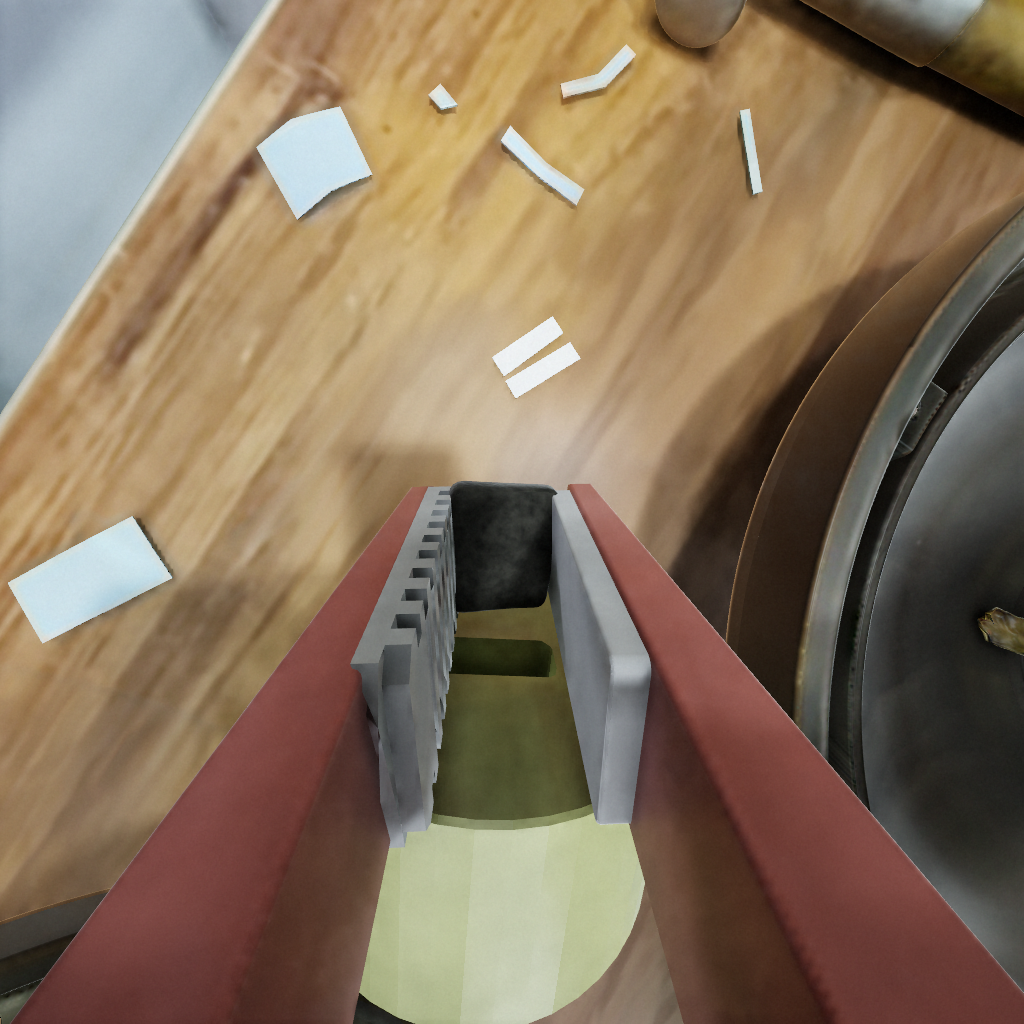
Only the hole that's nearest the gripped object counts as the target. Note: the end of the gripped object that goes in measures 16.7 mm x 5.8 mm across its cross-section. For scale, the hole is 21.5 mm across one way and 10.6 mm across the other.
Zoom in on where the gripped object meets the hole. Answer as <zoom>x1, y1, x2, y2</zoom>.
<zoom>330, 370, 660, 700</zoom>
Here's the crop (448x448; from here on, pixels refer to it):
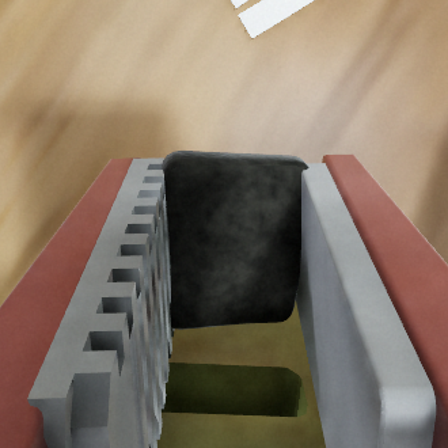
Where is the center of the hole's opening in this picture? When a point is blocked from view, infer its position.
(218, 387)
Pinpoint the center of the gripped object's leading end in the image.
(228, 321)
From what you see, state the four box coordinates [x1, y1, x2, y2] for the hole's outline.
[130, 361, 306, 416]
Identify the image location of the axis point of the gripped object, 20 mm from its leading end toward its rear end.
(240, 167)
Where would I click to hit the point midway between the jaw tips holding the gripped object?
(234, 233)
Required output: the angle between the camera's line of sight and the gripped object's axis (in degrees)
57 deg
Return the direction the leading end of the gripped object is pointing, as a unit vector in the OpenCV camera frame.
[-0.08, 0.93, 0.36]
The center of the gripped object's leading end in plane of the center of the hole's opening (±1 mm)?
no
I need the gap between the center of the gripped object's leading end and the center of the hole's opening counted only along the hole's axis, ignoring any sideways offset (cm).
0.82 cm
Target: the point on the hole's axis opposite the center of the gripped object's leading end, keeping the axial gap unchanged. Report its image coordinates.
(223, 327)
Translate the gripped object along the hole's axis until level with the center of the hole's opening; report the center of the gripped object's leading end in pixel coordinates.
(224, 380)
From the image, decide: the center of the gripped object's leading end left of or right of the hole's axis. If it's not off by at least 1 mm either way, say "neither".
neither
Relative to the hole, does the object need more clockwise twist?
Yes.
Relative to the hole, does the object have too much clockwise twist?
No.
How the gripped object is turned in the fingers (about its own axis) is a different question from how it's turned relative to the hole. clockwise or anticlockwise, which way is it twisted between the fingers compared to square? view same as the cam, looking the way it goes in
anticlockwise
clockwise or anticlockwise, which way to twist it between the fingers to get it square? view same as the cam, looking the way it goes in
clockwise
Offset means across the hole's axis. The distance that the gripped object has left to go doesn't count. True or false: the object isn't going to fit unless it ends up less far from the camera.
True
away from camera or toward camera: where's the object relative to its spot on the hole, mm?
away from camera, 1.6 mm
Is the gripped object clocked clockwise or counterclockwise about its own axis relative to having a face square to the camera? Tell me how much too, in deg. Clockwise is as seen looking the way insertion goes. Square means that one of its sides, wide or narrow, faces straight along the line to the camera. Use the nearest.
counterclockwise, 11 deg
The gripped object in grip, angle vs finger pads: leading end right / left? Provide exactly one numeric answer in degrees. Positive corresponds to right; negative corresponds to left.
-5
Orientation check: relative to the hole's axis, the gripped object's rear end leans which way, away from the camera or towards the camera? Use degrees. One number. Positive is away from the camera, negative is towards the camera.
-5
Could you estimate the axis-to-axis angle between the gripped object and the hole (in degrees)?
6 deg
